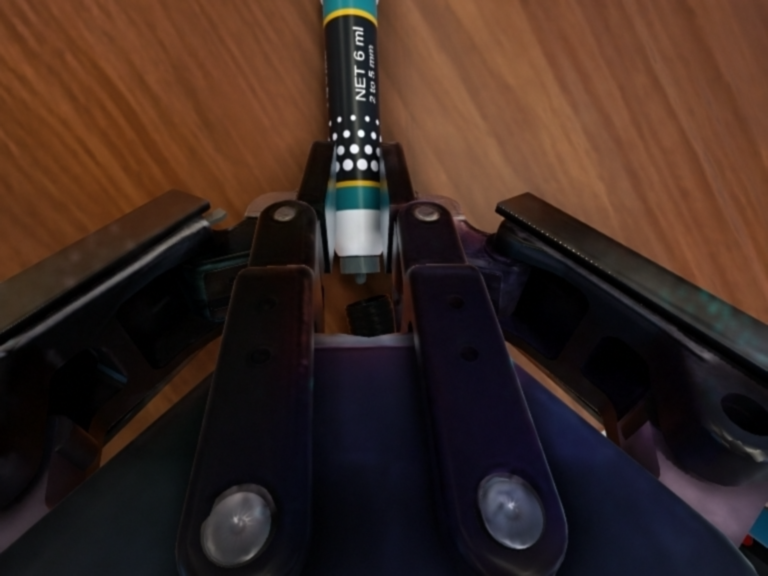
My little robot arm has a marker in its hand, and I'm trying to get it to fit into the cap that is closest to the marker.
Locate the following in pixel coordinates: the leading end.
(360, 284)
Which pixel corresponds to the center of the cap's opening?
(366, 301)
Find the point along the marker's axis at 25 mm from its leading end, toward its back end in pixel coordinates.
(357, 206)
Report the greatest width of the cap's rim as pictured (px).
43
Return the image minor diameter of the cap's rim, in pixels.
5
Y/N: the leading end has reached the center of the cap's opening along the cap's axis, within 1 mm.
No
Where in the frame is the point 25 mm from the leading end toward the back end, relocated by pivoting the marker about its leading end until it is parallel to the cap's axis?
(339, 209)
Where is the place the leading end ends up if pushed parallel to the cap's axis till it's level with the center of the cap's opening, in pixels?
(365, 301)
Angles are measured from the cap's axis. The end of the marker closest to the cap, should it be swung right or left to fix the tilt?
It should be swung right.
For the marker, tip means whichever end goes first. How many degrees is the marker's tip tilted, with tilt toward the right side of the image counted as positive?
-14°
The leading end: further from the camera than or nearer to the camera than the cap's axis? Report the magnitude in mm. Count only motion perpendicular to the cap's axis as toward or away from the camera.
Can't tell exactly from this view: probably between 9 mm nearer and 3 mm further. A closer look or another angle would help.
